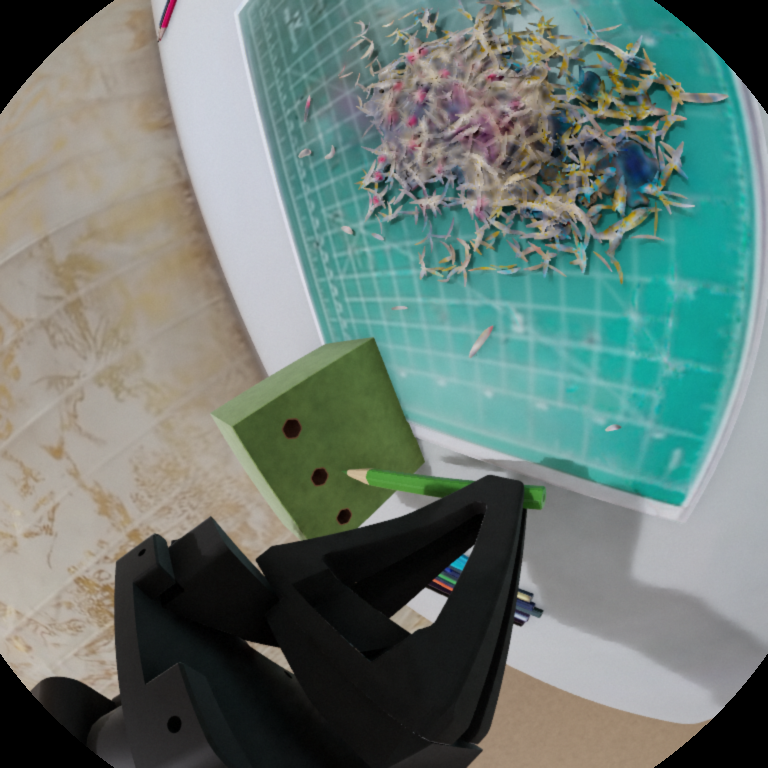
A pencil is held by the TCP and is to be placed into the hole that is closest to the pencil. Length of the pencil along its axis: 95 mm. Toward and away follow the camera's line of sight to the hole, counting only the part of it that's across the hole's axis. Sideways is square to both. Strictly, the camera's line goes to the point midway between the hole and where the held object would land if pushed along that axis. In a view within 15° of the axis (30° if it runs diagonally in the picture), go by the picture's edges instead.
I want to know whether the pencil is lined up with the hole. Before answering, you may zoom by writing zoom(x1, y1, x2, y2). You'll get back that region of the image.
zoom(290, 410, 390, 510)
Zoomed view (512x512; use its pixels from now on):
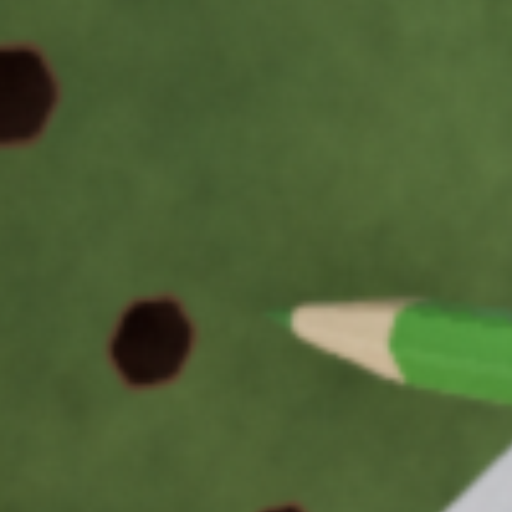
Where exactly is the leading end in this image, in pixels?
[265, 313]
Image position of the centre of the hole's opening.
[152, 342]
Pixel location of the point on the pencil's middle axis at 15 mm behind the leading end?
[377, 333]
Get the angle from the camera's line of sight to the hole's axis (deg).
34
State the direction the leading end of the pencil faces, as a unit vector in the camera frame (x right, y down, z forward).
[-0.75, 0.06, 0.65]
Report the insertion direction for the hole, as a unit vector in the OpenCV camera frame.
[-0.66, -0.03, 0.75]
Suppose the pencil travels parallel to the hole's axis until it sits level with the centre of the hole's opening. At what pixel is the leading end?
[220, 293]
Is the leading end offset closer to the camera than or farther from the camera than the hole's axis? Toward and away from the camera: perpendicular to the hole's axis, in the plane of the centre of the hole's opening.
Farther
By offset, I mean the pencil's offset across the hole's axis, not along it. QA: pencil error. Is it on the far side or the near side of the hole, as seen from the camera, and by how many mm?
Far side, 4.9 mm
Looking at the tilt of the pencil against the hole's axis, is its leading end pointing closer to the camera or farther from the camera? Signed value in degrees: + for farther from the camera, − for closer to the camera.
-4
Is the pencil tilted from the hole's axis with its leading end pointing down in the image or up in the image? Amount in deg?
9° down
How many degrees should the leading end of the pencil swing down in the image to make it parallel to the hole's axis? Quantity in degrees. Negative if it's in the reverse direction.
-9
